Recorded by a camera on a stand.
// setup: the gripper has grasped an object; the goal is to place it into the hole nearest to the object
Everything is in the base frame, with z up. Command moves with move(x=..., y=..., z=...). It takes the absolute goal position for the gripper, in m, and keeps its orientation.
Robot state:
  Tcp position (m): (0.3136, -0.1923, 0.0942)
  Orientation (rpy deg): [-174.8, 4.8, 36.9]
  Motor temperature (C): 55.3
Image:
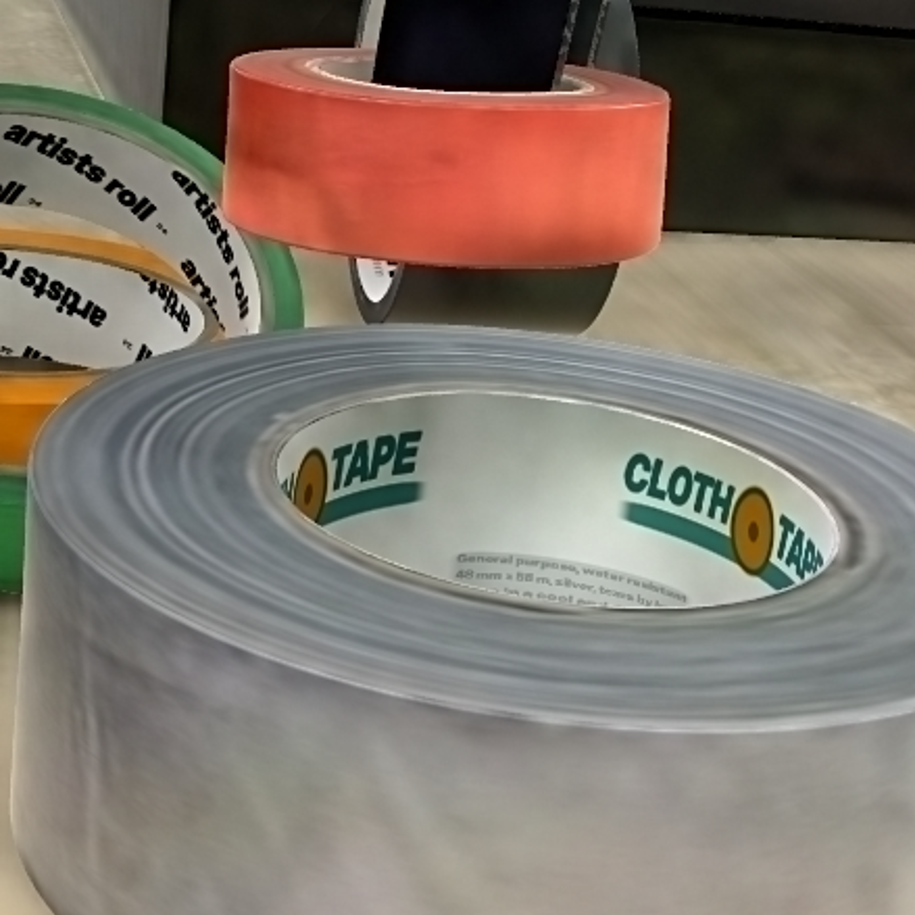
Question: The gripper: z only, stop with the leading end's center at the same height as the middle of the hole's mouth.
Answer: move(x=0.3136, y=-0.1923, z=0.0556)
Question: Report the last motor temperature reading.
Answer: 55.3 C
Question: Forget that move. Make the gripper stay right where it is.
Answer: move(x=0.3136, y=-0.1923, z=0.0942)
